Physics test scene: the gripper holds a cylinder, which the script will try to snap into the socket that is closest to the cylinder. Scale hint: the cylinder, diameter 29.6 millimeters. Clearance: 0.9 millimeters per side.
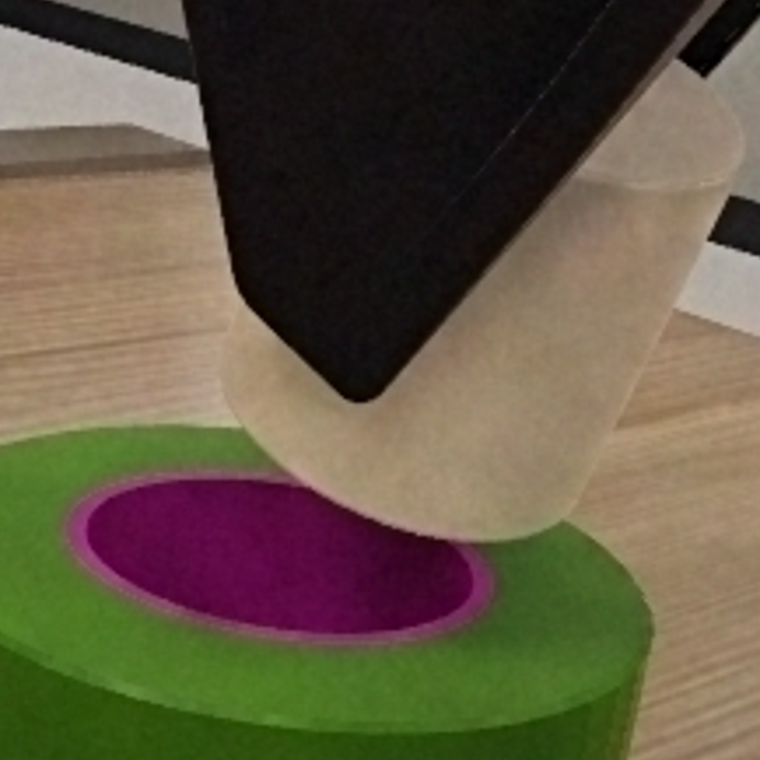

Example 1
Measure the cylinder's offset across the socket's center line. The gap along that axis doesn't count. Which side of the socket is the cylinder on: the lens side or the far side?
the lens side

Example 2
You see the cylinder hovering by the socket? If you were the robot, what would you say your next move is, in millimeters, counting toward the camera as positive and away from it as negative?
-2.4 mm

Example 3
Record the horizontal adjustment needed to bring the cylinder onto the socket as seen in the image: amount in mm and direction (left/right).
7.8 mm left

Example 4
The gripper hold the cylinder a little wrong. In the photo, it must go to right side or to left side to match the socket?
Left side

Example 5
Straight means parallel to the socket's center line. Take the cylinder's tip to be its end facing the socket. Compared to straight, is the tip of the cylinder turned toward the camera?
No

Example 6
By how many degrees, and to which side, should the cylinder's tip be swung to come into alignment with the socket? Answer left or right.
11 degrees, right
